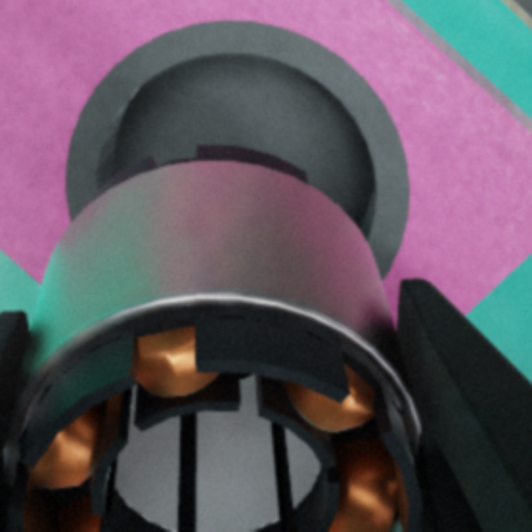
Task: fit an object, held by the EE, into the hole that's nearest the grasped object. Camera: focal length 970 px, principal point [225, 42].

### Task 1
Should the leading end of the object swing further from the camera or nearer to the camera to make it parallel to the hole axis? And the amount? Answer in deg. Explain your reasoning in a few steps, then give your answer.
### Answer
Leading end at [211, 275]
30 mm back along its center line: [214, 440]
If it were straight, that would be at [174, 387]
The difference has a component of 41.8 px further from the camera
At about 8.4 px/mm, that's 41.8 / 8.4 = 5.0 mm
Its tail end leans asin(5.0 / 30) = 10° that way, so its leading end points nearer to the camera
=> further, 10°

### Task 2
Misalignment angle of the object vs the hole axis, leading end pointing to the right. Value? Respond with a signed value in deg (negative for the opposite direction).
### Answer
-11

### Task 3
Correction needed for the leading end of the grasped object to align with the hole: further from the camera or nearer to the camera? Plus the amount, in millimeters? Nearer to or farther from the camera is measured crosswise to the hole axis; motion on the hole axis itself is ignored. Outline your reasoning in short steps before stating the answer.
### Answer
Leading end at [211, 275], hole at [234, 191]
Gap along the axis ≈ 34.9 mm
Pushed straight in, it lands at [238, 194]
Its miss has a component of 1.4 px further from the camera
Scale that way ≈ 5.52 px/mm
Offset = 1.4 / 5.52 = 0.3 mm
=> nearer, 0.3 mm

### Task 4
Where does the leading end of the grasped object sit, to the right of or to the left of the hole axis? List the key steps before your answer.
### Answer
Leading end at [211, 275], hole at [234, 191]
Gap along the axis ≈ 34.9 mm
Pushed straight in, it lands at [238, 194]
Its miss has a component of 4.9 px to the right
Scale that way ≈ 5.8 px/mm
Offset = 4.9 / 5.8 = 0.8 mm
=> right
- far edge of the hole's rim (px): [192, 315]
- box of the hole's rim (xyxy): [96, 54, 375, 322]
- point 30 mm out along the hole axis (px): [211, 258]
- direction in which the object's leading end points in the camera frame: [-0.02, -0.38, 0.93]
